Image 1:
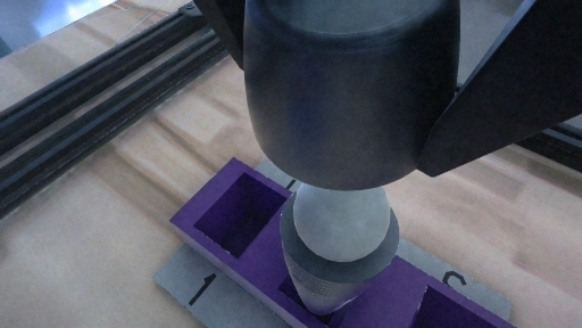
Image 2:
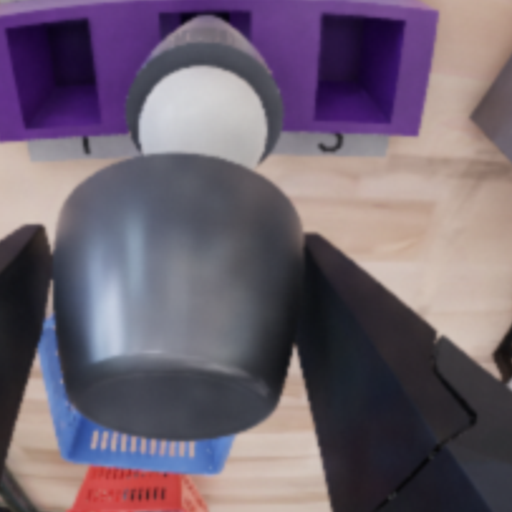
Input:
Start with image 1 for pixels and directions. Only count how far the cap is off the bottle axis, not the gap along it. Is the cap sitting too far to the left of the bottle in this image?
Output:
Yes
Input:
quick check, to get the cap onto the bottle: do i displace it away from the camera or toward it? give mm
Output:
toward the camera, 1.3 mm
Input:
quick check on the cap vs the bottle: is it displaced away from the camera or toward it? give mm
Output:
away from the camera, 1.3 mm
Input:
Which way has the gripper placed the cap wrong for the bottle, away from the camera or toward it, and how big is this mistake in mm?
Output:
Away from the camera, 1.3 mm.
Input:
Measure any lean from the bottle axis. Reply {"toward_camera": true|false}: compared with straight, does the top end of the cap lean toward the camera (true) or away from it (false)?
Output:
{"toward_camera": true}
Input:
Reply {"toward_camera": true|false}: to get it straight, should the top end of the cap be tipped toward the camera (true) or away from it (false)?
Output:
{"toward_camera": false}
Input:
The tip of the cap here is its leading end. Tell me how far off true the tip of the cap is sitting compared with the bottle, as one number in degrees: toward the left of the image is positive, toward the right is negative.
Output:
-4°
